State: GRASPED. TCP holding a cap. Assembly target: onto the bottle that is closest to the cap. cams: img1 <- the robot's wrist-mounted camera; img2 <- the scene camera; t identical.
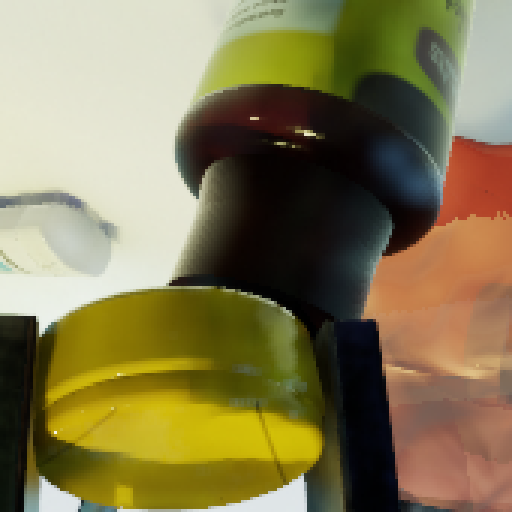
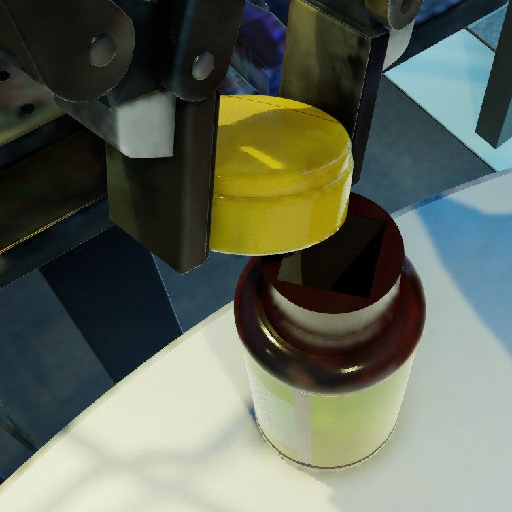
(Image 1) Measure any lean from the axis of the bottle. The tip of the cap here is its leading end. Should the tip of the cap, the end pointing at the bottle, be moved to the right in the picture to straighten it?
Yes
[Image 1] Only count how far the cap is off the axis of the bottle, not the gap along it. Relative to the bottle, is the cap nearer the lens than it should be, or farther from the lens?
Nearer
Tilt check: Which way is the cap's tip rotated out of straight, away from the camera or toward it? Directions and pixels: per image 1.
The tip is rotated 17° away from the camera.
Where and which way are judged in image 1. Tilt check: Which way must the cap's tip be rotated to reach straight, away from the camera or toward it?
The tip must be rotated 17° toward the camera.
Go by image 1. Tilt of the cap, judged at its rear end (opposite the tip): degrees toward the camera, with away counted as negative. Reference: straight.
17°
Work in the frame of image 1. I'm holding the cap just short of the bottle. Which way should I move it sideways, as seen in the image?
Right.
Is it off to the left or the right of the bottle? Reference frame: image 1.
left
